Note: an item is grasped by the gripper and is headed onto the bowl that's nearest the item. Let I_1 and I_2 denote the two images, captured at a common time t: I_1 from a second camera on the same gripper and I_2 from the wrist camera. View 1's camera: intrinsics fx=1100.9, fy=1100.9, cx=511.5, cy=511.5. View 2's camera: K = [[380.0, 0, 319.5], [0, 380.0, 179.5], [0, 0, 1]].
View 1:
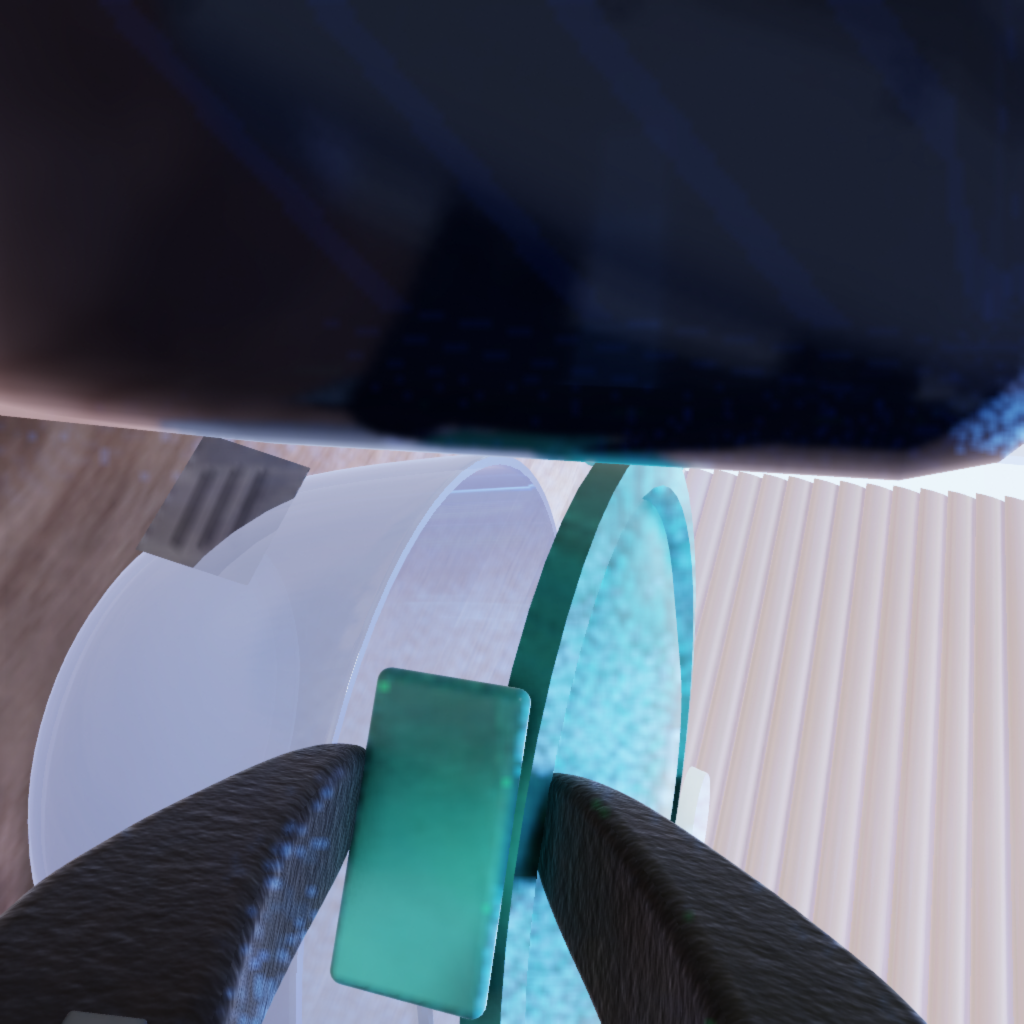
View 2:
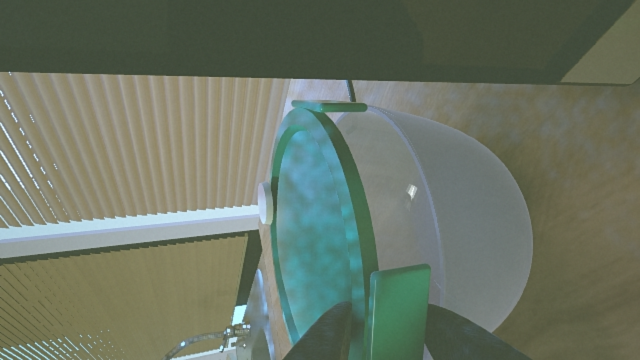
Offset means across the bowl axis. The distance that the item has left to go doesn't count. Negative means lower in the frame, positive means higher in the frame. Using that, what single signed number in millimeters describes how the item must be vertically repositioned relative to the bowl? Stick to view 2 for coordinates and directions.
+0.8 mm
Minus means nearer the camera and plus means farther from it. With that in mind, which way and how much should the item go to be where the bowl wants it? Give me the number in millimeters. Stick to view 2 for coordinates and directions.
-7.1 mm
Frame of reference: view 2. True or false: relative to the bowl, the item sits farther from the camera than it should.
True
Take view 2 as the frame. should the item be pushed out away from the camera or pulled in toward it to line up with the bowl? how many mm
pulled in toward the camera, 7.1 mm
